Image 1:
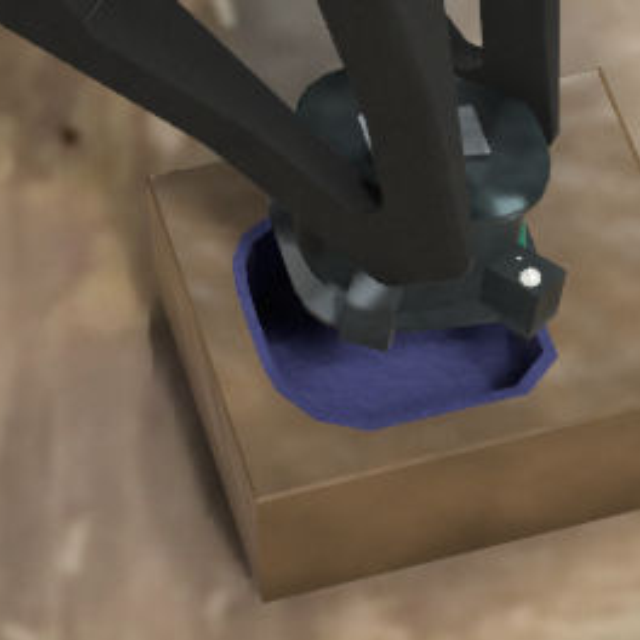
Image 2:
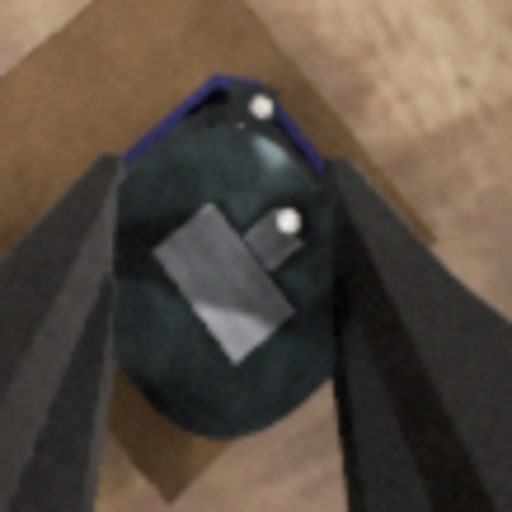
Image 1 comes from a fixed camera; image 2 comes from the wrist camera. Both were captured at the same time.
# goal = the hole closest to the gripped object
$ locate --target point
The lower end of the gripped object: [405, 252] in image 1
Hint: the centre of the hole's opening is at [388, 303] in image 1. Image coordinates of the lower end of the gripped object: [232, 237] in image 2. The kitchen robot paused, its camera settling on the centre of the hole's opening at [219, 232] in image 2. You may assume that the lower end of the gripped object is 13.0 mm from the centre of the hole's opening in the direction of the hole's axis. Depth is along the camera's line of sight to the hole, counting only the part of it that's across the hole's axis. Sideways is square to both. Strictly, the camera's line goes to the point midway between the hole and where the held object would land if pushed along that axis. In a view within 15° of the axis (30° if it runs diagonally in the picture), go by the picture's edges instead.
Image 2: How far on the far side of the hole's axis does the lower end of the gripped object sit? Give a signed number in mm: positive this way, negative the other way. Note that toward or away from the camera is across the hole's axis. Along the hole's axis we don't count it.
-2.6

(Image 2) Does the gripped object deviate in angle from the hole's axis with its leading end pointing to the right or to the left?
right

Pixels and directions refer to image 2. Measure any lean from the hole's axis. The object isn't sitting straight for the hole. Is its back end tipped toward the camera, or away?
Toward

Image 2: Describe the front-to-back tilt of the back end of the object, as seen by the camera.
Leaning toward the camera
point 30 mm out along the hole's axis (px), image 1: [384, 170]
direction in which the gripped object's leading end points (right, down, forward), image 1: [-0.08, 0.67, 0.74]
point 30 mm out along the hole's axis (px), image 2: [257, 299]
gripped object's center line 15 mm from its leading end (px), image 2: [233, 260]
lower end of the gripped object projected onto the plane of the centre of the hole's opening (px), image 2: [218, 214]
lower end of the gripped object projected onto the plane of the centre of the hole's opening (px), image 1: [407, 309]

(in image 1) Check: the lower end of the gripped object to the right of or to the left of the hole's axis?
right

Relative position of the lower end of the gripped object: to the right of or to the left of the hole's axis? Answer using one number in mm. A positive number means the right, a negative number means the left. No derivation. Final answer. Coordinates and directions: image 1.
2.7
